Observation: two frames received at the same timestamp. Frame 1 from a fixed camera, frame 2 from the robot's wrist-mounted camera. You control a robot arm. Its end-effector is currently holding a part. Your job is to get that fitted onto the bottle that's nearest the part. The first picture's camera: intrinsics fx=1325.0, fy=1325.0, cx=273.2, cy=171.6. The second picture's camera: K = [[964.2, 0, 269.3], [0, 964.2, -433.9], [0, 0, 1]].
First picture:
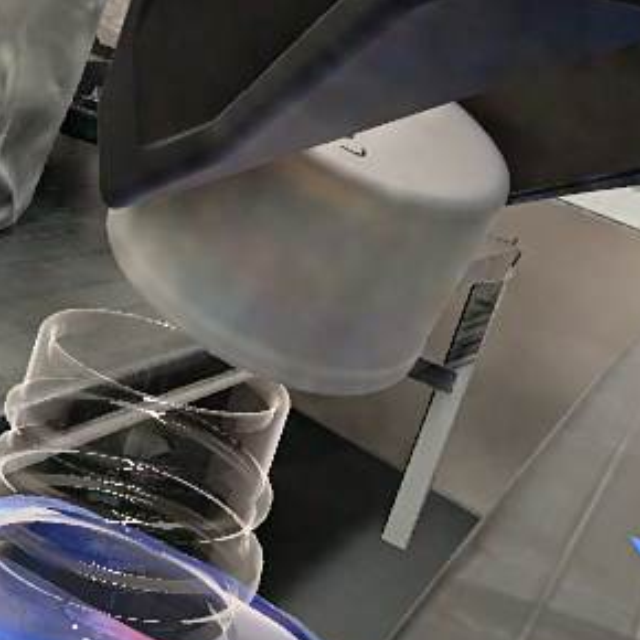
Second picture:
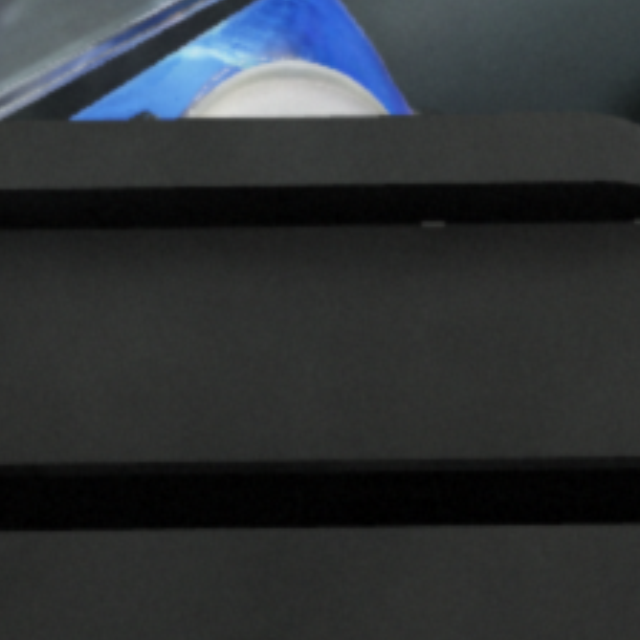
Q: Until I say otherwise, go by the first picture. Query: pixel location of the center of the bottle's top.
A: (167, 357)
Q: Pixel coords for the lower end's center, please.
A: (265, 277)
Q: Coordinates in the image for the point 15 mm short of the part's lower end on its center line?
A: (320, 176)
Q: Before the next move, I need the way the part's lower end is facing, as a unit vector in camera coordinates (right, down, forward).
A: [-0.42, 0.80, 0.43]
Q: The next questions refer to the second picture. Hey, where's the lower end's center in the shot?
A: (290, 207)
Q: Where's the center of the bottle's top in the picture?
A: (269, 154)
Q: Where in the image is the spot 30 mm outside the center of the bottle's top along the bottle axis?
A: (285, 109)
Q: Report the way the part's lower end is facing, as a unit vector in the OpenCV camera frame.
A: [0.01, 0.40, 0.92]
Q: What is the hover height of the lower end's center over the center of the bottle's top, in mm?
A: 15 mm
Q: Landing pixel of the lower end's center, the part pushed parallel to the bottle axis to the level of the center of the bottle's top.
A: (281, 224)
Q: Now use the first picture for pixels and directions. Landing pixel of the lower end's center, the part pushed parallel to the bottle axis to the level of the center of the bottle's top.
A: (224, 394)
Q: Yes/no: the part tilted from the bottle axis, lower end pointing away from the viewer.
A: Yes
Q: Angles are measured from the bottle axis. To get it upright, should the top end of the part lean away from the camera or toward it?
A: away
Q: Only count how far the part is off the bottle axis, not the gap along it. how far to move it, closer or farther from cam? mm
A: farther, 6 mm
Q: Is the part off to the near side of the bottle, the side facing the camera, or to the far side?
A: near
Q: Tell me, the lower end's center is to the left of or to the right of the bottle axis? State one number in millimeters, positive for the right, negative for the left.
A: 8
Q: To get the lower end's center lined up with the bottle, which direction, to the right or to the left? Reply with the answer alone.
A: Left
